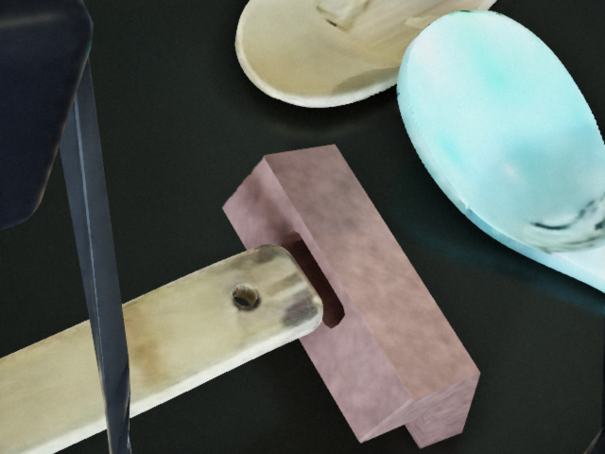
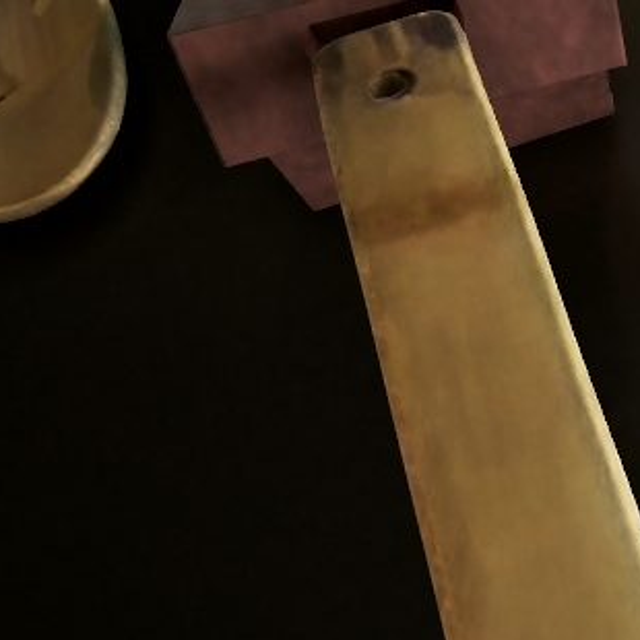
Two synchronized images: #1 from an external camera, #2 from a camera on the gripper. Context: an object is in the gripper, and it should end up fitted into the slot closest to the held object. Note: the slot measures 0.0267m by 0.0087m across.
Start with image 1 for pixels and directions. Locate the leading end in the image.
[305, 280]
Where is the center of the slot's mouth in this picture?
[312, 279]
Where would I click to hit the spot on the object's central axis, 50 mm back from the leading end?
[127, 360]
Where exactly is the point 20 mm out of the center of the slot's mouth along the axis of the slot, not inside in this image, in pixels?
[254, 294]
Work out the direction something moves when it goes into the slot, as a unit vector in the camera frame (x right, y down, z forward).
[0.70, -0.15, 0.70]
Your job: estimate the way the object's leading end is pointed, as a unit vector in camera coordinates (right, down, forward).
[0.81, -0.34, 0.47]
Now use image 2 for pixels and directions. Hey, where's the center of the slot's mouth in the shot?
[385, 34]
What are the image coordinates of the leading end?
[385, 36]
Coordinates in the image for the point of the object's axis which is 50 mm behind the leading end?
[444, 244]
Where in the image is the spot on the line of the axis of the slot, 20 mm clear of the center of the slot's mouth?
[391, 70]
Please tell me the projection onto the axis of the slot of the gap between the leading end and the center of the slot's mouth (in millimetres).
3 mm
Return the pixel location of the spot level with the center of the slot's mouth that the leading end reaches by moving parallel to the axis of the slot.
[384, 31]
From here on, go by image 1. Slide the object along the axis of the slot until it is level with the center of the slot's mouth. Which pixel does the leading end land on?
[313, 278]
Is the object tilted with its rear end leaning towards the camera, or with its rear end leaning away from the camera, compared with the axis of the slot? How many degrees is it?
away, 17°
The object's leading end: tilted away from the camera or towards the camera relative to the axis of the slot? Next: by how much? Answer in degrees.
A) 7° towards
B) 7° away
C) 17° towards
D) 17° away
C
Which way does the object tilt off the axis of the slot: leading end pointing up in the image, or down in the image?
up
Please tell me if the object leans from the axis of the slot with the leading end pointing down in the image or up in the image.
up
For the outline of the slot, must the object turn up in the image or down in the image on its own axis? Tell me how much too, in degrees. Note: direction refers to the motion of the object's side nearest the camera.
down, 3°
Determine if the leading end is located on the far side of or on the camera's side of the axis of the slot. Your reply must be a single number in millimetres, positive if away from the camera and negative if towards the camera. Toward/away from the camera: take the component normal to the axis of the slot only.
0
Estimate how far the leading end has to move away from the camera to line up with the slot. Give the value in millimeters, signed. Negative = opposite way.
0
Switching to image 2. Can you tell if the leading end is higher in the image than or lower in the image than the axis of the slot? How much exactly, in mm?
0 mm
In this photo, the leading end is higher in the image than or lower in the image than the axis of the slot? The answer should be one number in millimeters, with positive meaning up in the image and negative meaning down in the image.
0
